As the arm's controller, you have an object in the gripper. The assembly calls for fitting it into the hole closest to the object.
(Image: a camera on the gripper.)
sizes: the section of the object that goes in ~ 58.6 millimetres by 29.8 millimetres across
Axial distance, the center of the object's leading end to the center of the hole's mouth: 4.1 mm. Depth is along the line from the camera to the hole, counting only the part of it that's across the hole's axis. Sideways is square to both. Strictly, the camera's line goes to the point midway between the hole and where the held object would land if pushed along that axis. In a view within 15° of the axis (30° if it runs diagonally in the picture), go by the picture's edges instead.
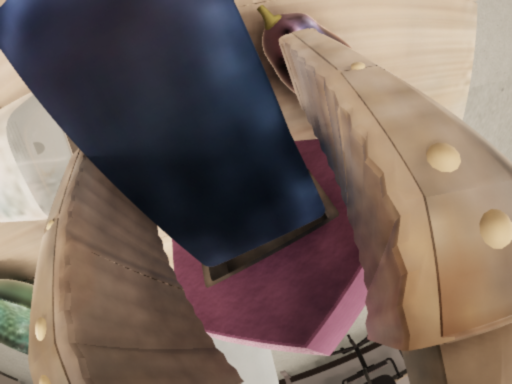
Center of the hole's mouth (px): (258, 225)
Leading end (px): (259, 221)
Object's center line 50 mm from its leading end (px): (202, 138)
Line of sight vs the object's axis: 44°
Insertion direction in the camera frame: [0.46, 0.60, 0.65]
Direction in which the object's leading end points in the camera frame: [0.40, 0.64, 0.65]
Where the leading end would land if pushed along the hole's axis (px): (263, 225)
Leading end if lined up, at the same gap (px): (254, 220)
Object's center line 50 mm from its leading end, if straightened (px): (194, 144)
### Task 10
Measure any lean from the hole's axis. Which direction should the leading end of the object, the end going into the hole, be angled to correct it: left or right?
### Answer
right
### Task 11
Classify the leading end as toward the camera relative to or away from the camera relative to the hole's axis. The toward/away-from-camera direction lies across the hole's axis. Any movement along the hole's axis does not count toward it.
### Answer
Toward
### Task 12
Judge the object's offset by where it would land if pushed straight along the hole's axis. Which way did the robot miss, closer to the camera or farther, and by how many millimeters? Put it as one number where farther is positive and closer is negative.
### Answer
-2.0 mm
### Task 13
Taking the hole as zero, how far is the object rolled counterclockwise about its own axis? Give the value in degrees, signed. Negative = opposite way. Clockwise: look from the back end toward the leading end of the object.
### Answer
-2
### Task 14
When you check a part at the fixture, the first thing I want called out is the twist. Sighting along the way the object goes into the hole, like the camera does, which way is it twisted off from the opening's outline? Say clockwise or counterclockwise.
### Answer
clockwise
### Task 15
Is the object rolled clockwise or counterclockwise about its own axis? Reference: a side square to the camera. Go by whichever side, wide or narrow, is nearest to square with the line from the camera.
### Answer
Clockwise
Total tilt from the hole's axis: 4°
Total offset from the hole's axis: 2.5 mm
